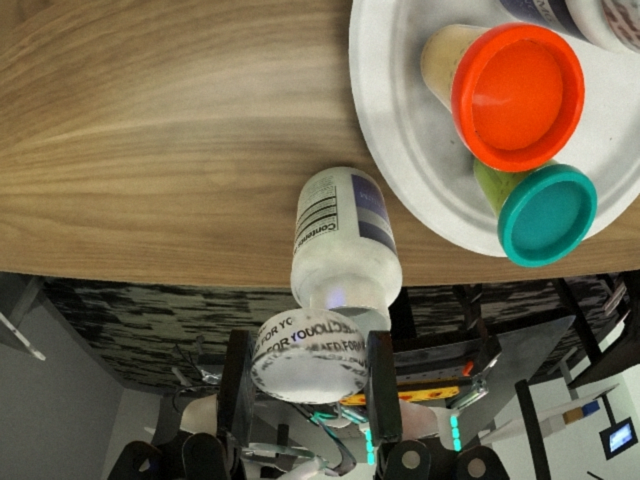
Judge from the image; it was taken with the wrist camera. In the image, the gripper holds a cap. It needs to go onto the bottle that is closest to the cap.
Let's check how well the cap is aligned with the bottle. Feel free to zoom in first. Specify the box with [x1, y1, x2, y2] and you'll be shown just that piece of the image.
[140, 180, 440, 480]
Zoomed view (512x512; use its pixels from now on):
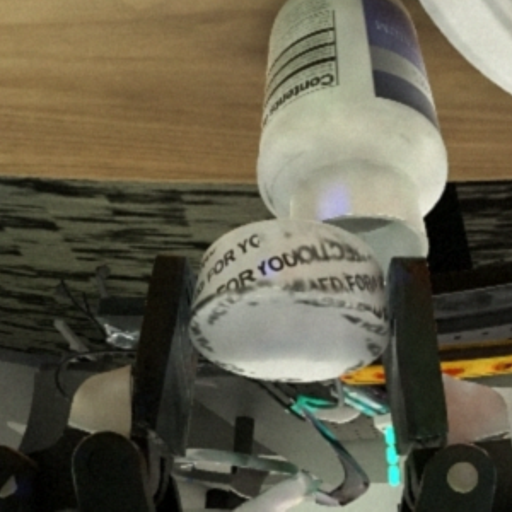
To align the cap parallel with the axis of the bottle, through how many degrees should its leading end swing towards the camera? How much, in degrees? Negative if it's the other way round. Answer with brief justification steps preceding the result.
If it were straight, the cap would be seen about 60° from end-on
It's seen about 55° from end-on
Its back end leans 60 - 55 = 5° closer to the camera, so its leading end points farther from the camera
Answer: 5
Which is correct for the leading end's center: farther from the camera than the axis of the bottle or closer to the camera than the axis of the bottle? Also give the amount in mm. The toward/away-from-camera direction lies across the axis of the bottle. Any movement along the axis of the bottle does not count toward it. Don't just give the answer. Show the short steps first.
Leading end at x=291, y=272, bottle at x=357, y=255
Gap along the axis ≈ 3.7 mm
Pushed straight on, it lands at x=292, y=258
Its miss has a component of 1.2 px farther from the camera
Scale that way ≈ 2.43 px/mm
Offset = 1.2 / 2.43 = 0.5 mm
Answer: 0.5 mm farther
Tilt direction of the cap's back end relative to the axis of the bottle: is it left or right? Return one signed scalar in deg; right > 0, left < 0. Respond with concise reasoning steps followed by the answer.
Leading end at x=291, y=272
10 mm back along its center line: x=289, y=312
If it were straight, that would be at x=290, y=314
The difference has a component of 0.5 px left
At about 4.99 px/mm, that's 0.5 / 4.99 = 0.1 mm
Its back end leans asin(0.1 / 10) = 1° that way, so its leading end points right
Answer: -1
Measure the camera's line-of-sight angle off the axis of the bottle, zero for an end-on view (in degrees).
58
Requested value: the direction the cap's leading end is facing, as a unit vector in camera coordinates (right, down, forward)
[0.02, -0.59, 0.80]
